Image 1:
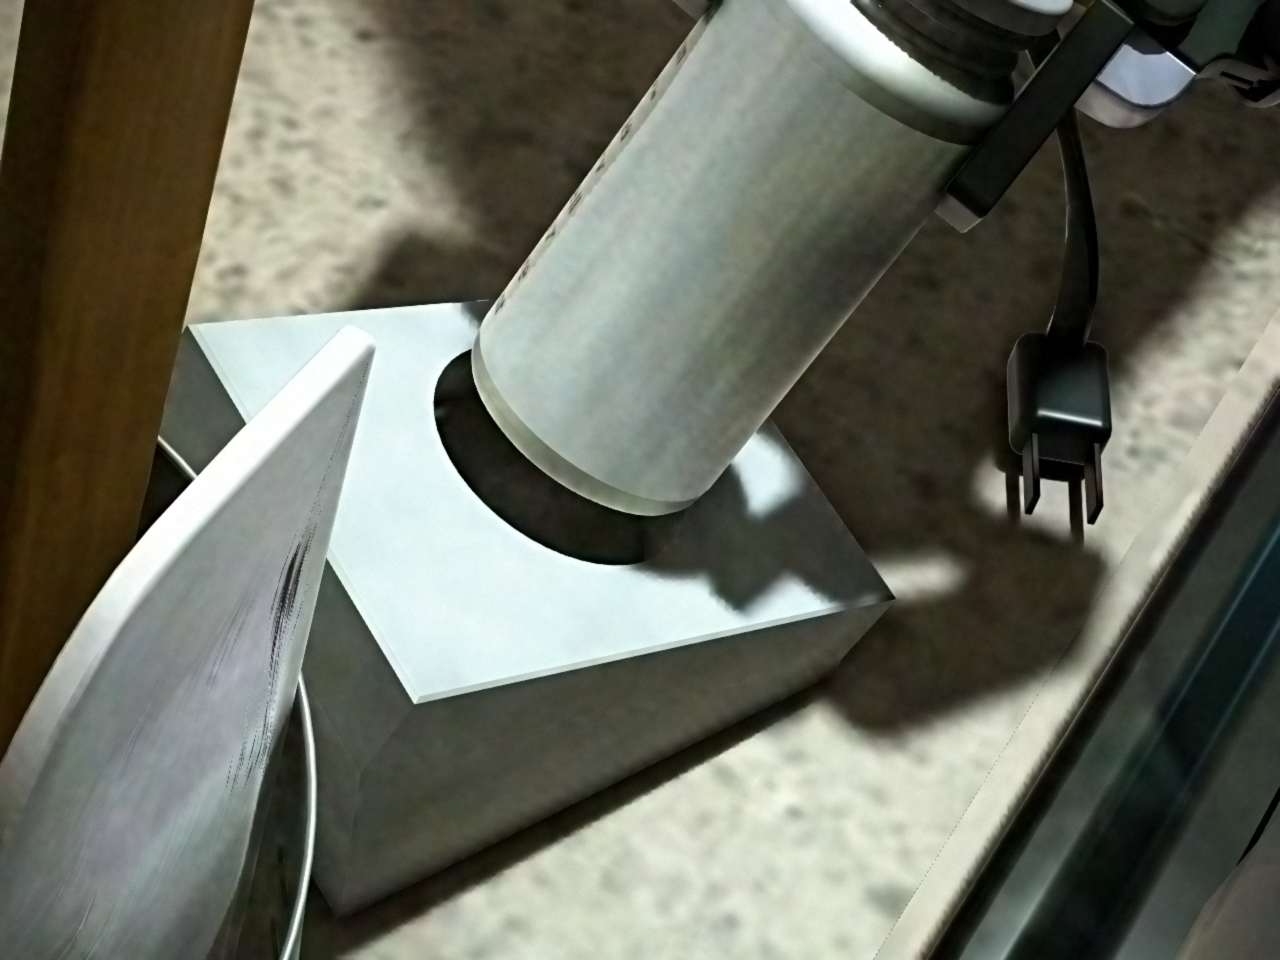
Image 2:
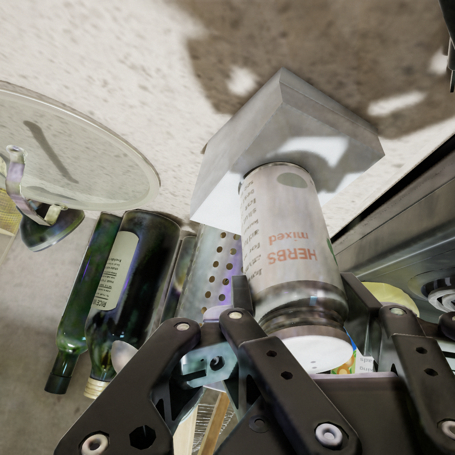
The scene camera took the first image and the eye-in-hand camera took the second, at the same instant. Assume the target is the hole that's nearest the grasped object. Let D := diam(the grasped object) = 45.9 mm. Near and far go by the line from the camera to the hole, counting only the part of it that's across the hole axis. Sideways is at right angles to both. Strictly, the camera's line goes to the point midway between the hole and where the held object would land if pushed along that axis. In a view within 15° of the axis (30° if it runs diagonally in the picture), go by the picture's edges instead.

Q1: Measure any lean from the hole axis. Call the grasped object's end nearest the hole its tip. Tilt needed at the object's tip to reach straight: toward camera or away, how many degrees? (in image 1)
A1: Away, 7.2°
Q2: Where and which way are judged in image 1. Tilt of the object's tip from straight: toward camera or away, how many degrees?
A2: Toward, 7.2°
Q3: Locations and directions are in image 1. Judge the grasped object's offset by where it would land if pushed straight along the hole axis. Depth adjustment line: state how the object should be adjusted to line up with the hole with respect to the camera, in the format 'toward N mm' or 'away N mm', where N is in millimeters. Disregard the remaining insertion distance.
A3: toward 3.8 mm
